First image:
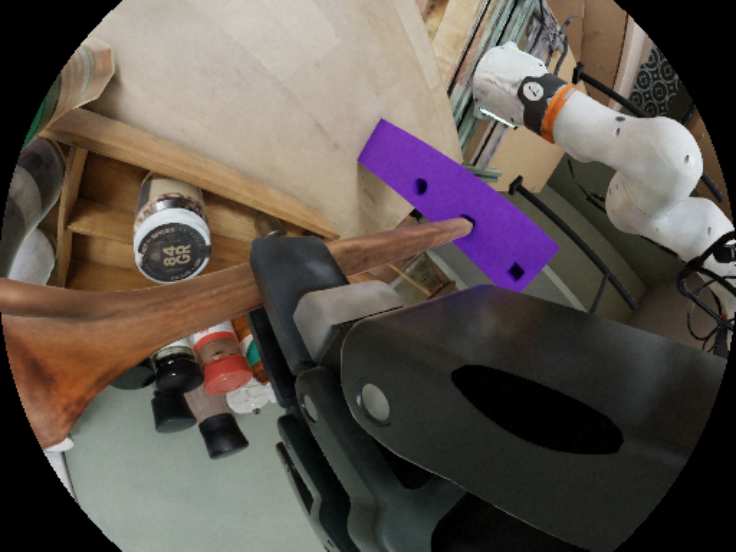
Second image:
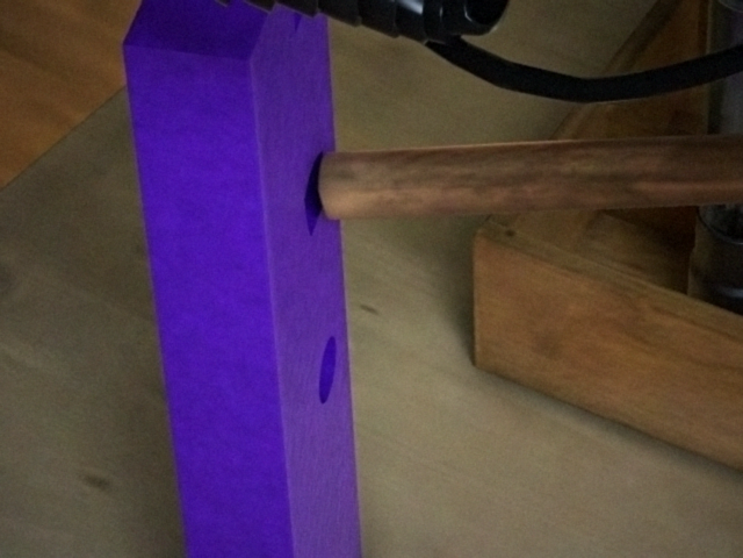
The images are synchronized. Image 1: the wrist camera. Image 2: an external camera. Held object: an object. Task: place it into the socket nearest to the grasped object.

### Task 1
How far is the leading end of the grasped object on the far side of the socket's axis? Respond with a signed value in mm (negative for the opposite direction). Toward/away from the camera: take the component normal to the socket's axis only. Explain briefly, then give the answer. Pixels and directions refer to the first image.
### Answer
The first image: leading end at x=464, y=226, socket at x=464, y=224
The second image: leading end at x=324, y=186, socket at x=315, y=193
Let g be the gap along the axis, d the offset away from the first image's camera, and s the offset downward in the first image
s ≈ 1.6 mm
In the first image it looks -0.2 mm out along the axis: 0.36 g + 0.93 d - 0.01 s = -0.2
In the second image it looks 1.9 mm out along the axis: 0.98 g + 0.2 d + 0.08 s = 1.9
Solving: g = 2.0 mm, d = -1.0 mm
Answer: -1.0
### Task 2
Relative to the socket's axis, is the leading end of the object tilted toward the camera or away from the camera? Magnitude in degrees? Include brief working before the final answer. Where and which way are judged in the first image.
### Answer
Leading end at x=464, y=226
50 mm back along its center line: x=441, y=231
If it were straight, that would be at x=439, y=219
The difference has a component of 4.6 px toward the camera
At about 1.34 px/mm, that's 4.6 / 1.34 = 3.4 mm
Its back end leans asin(3.4 / 50) = 4° that way, so its leading end points away from the camera
Answer: away, 4 deg
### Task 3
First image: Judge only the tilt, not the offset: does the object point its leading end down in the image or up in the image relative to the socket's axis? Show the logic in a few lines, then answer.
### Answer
Leading end at x=464, y=226
50 mm back along its center line: x=441, y=231
If it were straight, that would be at x=439, y=219
The difference has a component of 10.7 px down in the image
At about 1.49 px/mm, that's 10.7 / 1.49 = 7.2 mm
Its back end leans asin(7.2 / 50) = 8° that way, so its leading end points up in the image
Answer: up
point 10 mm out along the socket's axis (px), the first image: x=460, y=223
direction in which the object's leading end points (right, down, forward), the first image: [0.64, -0.24, 0.73]
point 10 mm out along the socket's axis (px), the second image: x=357, y=199
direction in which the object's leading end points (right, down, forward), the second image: [-0.98, 0.02, 0.21]
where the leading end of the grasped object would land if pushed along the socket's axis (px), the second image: x=315, y=185
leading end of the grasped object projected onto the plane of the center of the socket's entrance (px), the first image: x=465, y=226
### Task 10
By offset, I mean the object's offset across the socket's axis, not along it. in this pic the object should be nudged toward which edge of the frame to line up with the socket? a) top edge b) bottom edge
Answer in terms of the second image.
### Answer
b
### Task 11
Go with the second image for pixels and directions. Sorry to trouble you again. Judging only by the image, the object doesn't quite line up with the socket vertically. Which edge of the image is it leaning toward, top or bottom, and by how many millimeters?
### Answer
Top, 1.9 mm
